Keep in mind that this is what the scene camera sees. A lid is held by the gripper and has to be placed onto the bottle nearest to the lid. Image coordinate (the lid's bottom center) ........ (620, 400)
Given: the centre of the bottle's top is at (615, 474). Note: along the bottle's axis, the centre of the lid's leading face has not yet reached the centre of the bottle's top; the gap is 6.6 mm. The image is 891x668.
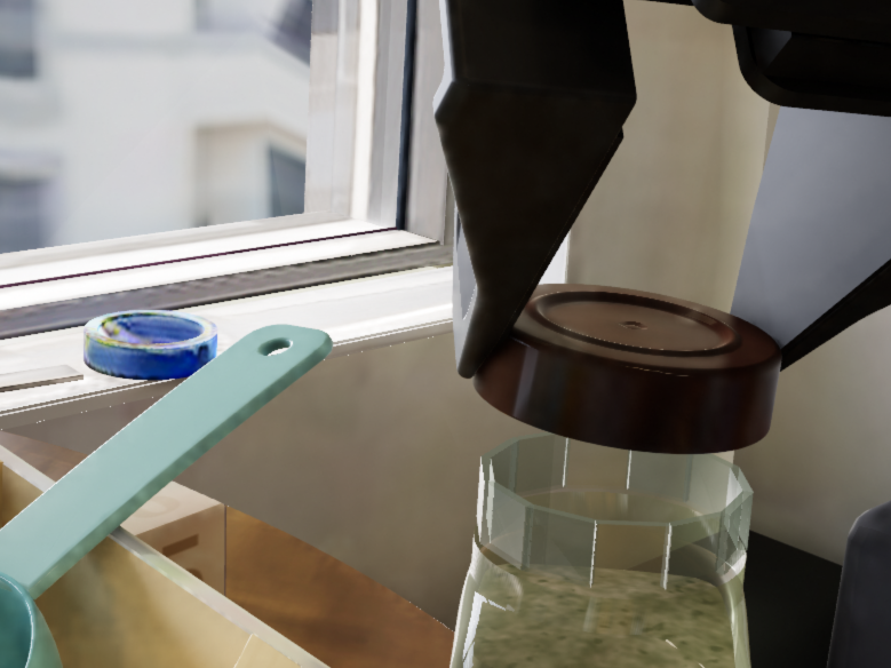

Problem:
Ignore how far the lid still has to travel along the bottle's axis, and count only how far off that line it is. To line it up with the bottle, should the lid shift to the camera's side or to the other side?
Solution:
the camera's side

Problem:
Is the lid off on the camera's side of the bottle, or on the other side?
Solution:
the other side

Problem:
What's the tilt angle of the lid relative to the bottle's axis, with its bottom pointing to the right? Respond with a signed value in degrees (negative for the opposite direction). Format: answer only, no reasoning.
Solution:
-4

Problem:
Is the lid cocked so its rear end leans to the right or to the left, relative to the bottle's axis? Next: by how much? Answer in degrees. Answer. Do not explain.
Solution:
4 degrees right

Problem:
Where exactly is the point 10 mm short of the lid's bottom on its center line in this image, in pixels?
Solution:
(630, 336)

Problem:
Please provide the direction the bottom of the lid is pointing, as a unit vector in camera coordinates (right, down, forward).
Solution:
[-0.14, 0.97, 0.21]

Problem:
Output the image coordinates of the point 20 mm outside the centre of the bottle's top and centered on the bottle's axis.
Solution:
(627, 338)

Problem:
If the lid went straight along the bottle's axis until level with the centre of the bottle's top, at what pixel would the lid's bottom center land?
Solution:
(616, 442)

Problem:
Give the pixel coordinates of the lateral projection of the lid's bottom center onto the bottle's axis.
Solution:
(619, 429)
